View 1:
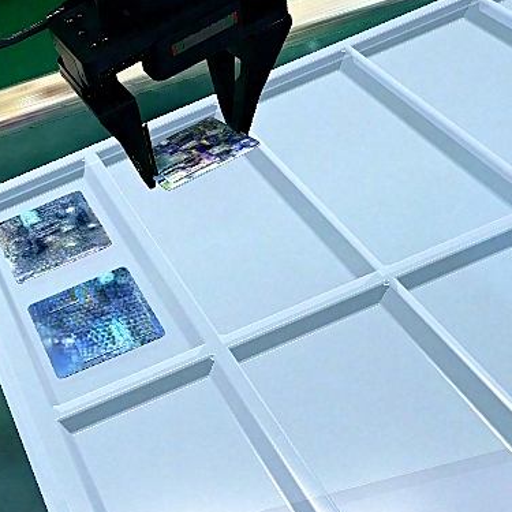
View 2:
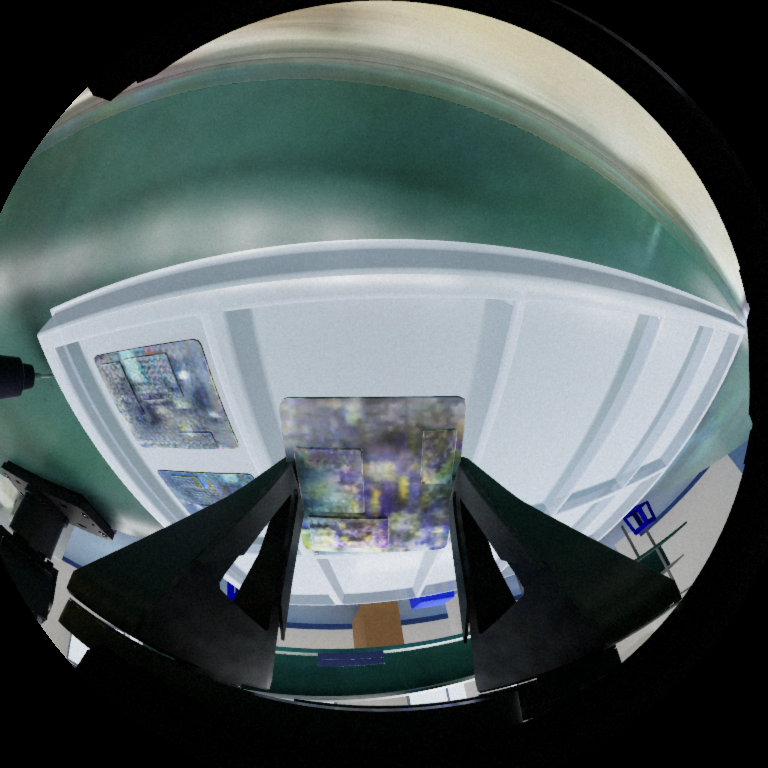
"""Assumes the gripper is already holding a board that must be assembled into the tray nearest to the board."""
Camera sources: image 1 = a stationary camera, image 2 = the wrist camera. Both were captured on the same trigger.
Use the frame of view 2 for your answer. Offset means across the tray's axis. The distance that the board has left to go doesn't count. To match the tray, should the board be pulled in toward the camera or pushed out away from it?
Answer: Pushed out
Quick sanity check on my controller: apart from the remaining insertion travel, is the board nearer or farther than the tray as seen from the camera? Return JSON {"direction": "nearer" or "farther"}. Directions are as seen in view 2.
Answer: {"direction": "nearer"}
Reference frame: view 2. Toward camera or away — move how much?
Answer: 28.1 mm away from the camera.
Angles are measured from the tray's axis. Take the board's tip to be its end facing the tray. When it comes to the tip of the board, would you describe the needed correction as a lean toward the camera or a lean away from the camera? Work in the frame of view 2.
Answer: Toward
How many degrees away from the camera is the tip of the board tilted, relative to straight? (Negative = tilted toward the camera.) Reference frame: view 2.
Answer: 19.9°
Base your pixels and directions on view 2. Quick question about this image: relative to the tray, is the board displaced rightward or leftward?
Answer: It's displaced leftward.
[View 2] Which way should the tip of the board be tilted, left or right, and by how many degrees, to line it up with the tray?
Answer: Left, 4.1 degrees
